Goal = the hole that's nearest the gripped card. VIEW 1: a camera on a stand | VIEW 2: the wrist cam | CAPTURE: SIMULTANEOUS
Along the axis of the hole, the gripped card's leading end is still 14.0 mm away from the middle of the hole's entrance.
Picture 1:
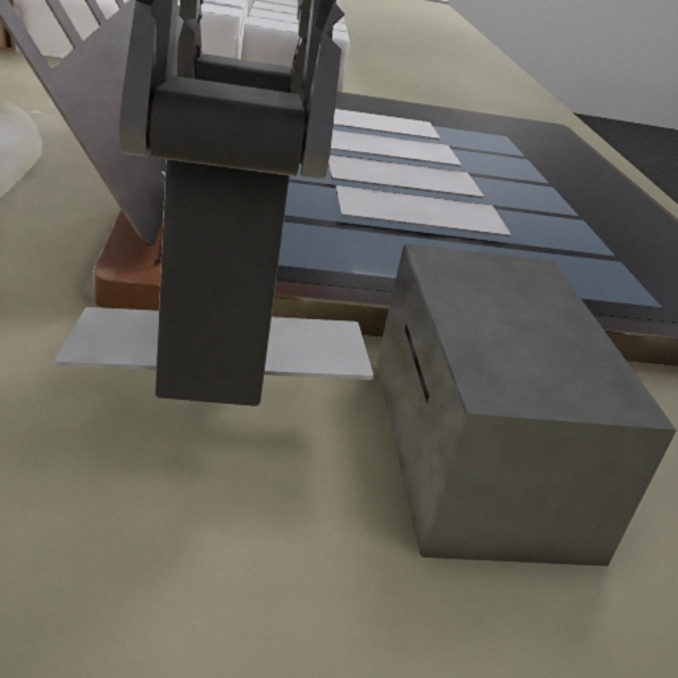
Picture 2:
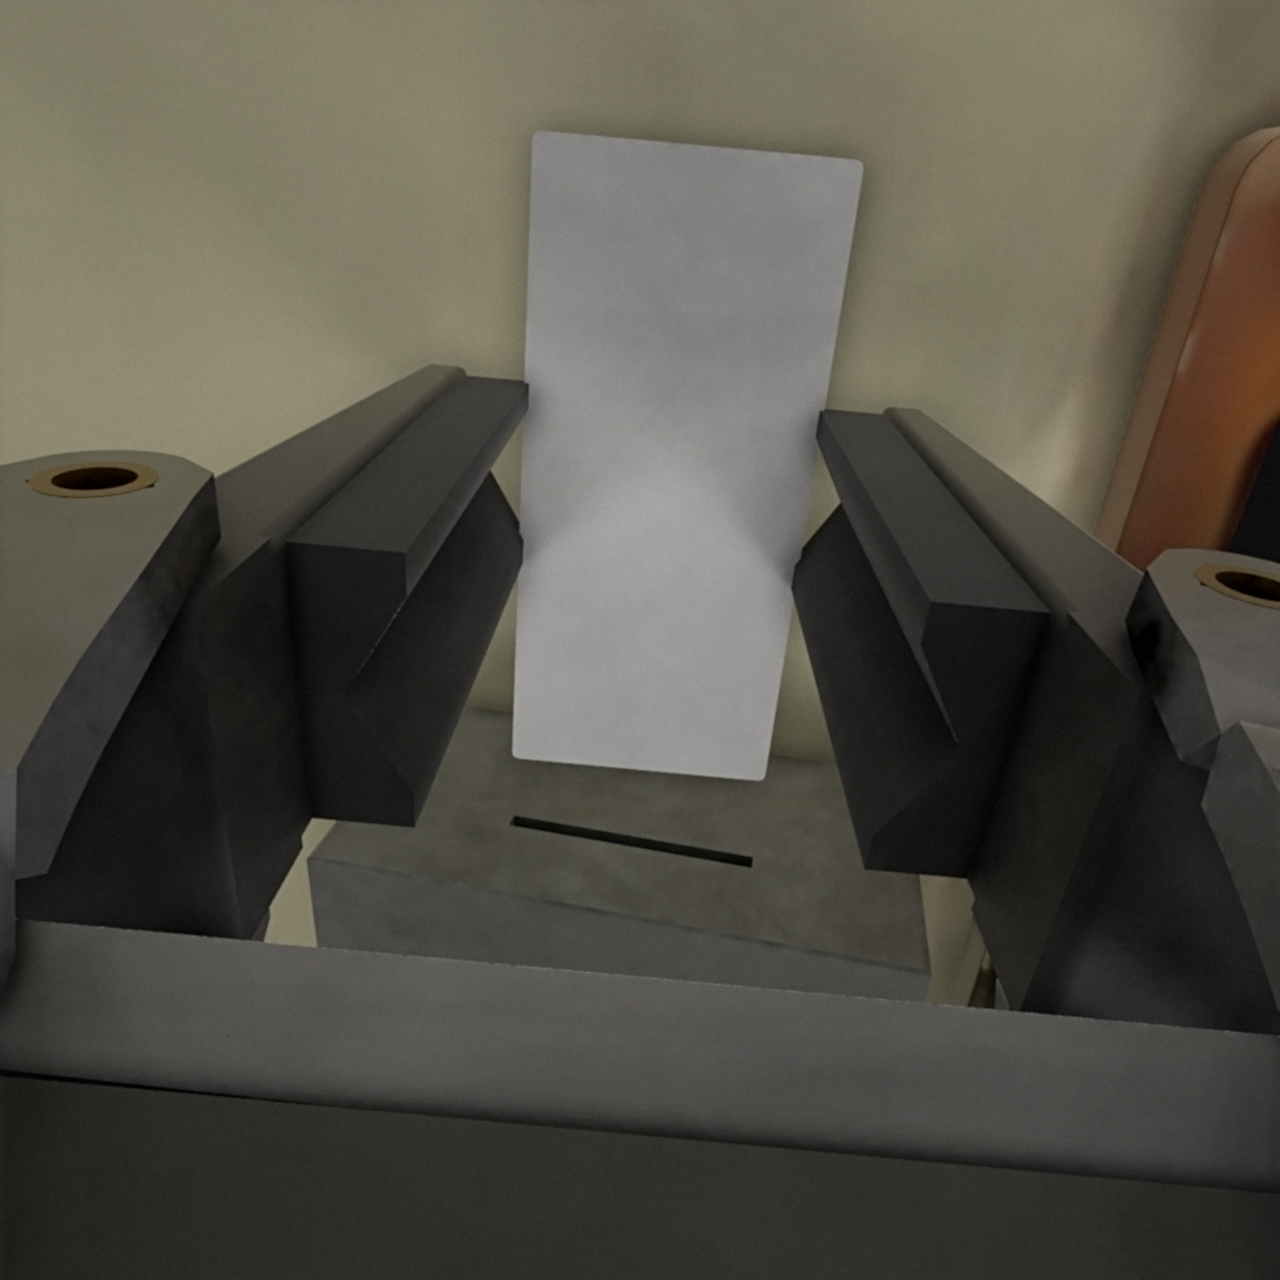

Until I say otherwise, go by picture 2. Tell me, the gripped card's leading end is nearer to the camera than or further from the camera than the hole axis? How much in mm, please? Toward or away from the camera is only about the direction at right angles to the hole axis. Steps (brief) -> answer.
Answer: Picture 2: leading end at (638, 767), hole at (629, 840)
Picture 1: leading end at (365, 348), hole at (415, 359)
Let g be the gap along the axis, d the offset away from picture 2's camera, and s the offset to the right in picture 2
s ≈ 0.4 mm
In picture 2 it looks 9.8 mm out along the axis: 0.78 g + 0.63 d = 9.8
In picture 1 it looks -1.8 mm across the axis (down is positive): 0.91 d - 0.41 s = -1.8
Solving: g = 14.0 mm, d = -1.8 mm
Final answer: nearer, 1.8 mm
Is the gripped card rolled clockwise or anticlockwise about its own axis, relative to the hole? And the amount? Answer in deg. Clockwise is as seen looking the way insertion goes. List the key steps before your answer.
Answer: Across its leading end, its midline runs from (512, 755) to (763, 779)
Matched to the hole, that would run from (517, 746) to (764, 788)
So it's rolled about 8° anticlockwise
Final answer: anticlockwise, 8°
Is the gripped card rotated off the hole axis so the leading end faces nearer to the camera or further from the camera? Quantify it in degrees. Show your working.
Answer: If it were straight, the gripped card would be seen about 55° from end-on
It's seen about 58° from end-on
Its tail end leans 58 - 55 = 3° further from the camera, so its leading end points nearer to the camera
Final answer: nearer, 3°
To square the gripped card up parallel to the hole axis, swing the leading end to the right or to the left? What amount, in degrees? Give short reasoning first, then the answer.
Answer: Leading end at (638, 767)
50 mm back along its center line: (675, 388)
If it were straight, that would be at (667, 392)
The difference has a component of 7.4 px to the right
At about 8.94 px/mm, that's 7.4 / 8.94 = 0.8 mm
Its tail end leans asin(0.8 / 50) = 1° that way, so its leading end points to the left
Final answer: right, 1°
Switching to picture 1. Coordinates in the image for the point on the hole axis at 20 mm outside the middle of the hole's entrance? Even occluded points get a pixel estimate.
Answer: (341, 353)
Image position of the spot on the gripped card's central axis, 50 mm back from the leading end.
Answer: (170, 338)
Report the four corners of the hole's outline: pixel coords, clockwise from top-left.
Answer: (406, 321), (429, 396), (426, 403), (404, 329)
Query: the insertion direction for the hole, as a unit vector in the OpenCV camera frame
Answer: [0.98, 0.09, 0.16]
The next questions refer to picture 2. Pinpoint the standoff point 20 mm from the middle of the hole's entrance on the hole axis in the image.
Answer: (638, 722)
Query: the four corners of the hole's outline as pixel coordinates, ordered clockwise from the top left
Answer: (514, 815), (753, 857), (751, 868), (508, 825)
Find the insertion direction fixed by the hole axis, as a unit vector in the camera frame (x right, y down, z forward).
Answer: [-0.07, 0.89, 0.45]
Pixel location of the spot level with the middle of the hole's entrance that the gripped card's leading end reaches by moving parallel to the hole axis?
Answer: (631, 849)
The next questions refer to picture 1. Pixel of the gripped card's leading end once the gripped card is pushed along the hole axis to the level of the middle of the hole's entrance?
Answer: (416, 353)
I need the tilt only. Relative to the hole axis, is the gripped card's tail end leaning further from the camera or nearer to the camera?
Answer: further
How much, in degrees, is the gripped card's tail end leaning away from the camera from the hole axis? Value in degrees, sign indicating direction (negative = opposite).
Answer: 2
